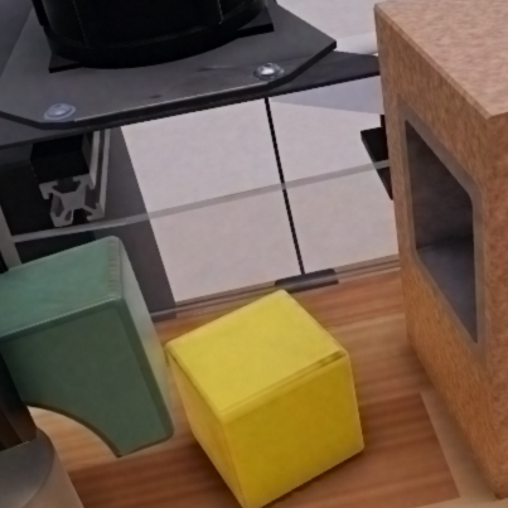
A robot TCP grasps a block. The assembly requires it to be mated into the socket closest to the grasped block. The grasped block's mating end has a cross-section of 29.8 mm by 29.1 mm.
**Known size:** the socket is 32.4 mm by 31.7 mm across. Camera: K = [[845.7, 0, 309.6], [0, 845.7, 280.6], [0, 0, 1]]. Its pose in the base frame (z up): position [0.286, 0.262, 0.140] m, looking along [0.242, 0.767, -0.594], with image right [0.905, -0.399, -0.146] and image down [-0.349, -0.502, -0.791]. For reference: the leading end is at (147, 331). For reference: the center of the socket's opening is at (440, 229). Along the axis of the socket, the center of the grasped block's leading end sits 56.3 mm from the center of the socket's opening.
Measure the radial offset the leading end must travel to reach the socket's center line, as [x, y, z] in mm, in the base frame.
[0.3, 1.6, 3.7]
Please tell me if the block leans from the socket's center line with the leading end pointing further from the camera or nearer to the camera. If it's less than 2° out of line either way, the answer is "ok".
ok
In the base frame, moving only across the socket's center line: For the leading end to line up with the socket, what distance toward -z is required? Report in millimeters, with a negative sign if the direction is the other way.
-4
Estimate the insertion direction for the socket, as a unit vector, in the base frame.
[0.99, -0.17, 0.00]
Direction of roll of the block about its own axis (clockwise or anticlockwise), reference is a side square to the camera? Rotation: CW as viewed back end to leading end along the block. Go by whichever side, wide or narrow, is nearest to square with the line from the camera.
Clockwise
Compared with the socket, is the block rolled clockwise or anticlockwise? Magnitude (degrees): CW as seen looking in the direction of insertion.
11° anticlockwise
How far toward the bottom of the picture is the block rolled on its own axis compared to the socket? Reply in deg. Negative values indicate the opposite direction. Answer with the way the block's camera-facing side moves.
-11
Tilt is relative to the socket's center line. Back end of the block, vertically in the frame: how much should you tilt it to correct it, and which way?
3°, up
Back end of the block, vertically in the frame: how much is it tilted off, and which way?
3°, down
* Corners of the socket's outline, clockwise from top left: (404, 116), (472, 198), (477, 347), (416, 252)
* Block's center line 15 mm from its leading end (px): (65, 357)
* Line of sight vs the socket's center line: 74°
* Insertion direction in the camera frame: [0.96, -0.26, 0.11]
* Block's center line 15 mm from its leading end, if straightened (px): (64, 353)
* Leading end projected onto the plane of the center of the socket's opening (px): (444, 250)
